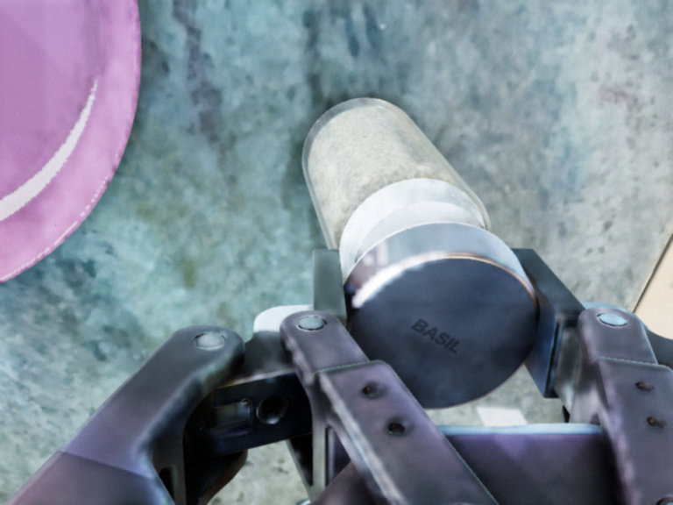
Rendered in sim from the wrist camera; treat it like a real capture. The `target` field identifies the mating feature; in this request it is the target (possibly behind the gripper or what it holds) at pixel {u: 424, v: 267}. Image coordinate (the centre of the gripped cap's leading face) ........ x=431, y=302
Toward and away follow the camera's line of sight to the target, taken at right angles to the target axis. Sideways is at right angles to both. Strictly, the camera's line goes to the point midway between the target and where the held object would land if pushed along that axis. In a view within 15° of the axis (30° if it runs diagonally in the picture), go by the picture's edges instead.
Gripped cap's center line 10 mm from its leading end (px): x=441, y=327
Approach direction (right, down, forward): [-0.16, -0.49, 0.86]
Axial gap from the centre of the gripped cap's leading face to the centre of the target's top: 15 mm
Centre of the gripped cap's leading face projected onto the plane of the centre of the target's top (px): x=415, y=270
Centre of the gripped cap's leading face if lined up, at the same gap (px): x=441, y=298
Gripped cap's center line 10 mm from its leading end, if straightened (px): x=444, y=326

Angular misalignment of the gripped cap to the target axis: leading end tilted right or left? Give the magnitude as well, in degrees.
Right, 4 deg
